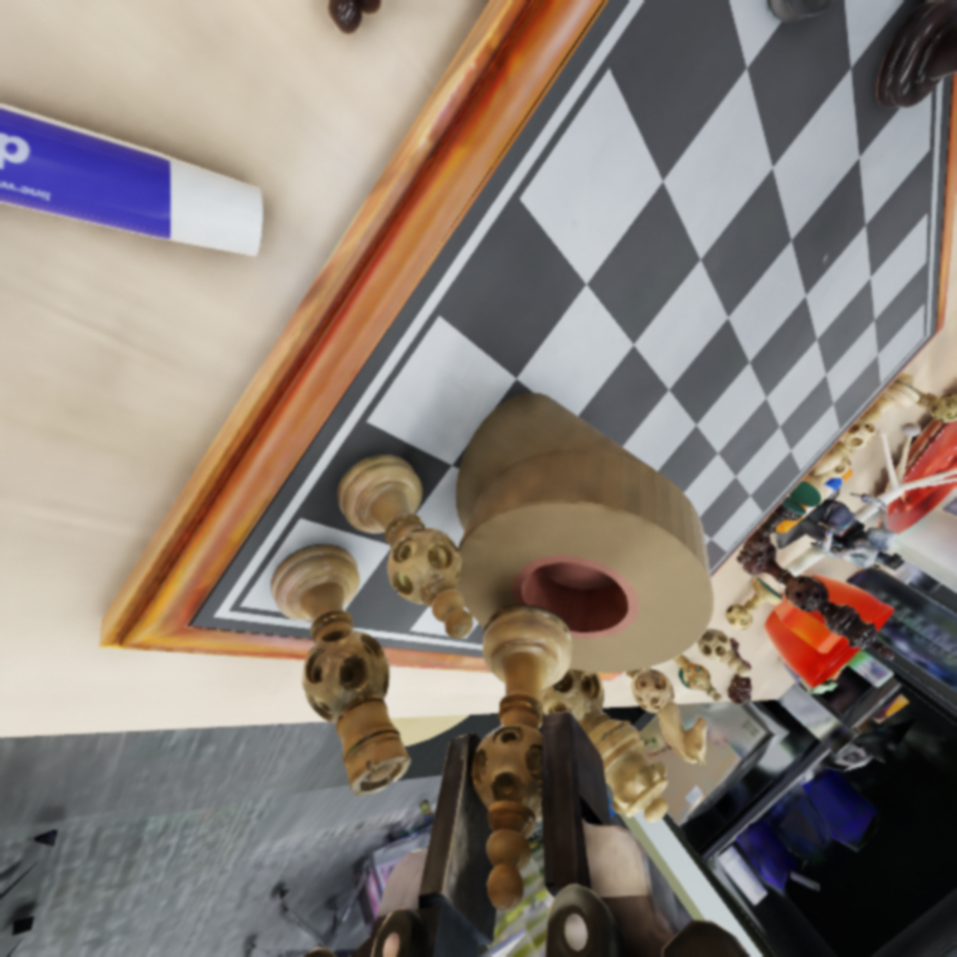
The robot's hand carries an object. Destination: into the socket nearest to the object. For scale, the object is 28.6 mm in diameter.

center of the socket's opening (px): (573, 599)
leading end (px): (527, 635)
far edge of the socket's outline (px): (566, 630)
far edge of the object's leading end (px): (523, 665)
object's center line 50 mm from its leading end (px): (512, 806)
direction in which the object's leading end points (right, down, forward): [0.16, -0.50, 0.85]
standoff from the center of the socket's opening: 9.3 mm
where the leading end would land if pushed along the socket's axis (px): (532, 612)
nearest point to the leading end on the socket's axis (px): (570, 623)
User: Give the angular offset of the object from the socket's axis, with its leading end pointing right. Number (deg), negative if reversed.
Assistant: -6
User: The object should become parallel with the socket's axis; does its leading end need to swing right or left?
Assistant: right
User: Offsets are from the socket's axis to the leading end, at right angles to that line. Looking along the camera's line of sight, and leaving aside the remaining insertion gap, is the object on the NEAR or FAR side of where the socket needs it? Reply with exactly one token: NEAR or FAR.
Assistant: FAR
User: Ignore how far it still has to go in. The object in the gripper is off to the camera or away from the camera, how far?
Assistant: Away from the camera, 11.2 mm.
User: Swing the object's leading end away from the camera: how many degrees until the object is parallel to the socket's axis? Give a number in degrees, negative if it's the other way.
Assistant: -8
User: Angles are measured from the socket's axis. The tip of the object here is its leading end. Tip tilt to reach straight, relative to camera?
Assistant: 8° toward the camera.
